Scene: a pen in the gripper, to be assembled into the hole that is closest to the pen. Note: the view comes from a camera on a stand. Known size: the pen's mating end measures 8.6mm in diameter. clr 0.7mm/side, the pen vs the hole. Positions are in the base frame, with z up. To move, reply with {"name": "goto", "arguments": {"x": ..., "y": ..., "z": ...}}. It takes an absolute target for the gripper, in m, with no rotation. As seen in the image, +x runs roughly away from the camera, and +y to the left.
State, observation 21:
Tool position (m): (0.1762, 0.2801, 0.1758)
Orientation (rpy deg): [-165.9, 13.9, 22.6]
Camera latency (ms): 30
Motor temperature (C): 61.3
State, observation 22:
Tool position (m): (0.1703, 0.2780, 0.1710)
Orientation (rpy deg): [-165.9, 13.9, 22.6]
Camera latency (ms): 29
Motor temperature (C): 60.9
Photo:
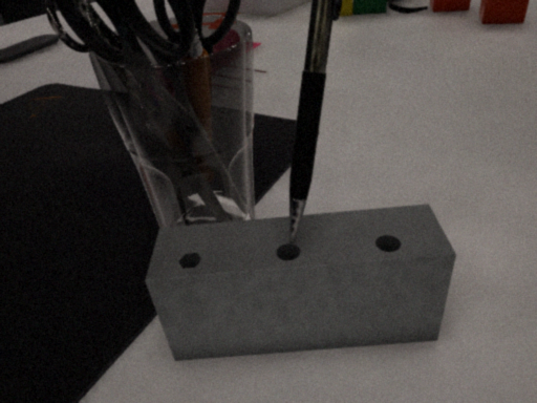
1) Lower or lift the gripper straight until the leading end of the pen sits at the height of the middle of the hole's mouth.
{"name": "goto", "arguments": {"x": 0.1703, "y": 0.2780, "z": 0.1684}}
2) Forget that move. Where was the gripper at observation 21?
(0.1762, 0.2801, 0.1758)
